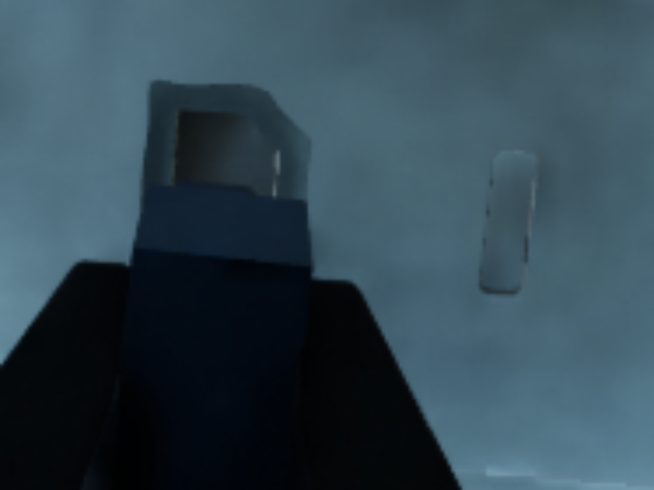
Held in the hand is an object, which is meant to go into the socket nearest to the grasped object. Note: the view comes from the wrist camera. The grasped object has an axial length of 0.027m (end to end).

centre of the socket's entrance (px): [222, 207]
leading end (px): [215, 281]
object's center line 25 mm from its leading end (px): [207, 395]
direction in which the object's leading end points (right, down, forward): [0.03, -0.22, 0.98]
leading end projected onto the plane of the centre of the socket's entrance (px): [221, 188]
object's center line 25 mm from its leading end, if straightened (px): [207, 412]
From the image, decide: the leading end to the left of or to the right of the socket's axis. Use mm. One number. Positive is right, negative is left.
-0.2
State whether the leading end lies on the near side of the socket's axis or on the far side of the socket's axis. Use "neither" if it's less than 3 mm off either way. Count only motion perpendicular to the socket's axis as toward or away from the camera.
neither
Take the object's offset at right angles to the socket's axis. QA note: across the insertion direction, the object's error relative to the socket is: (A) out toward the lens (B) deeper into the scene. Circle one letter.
A
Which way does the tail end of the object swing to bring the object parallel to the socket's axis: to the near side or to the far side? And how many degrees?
far side, 2.8 degrees
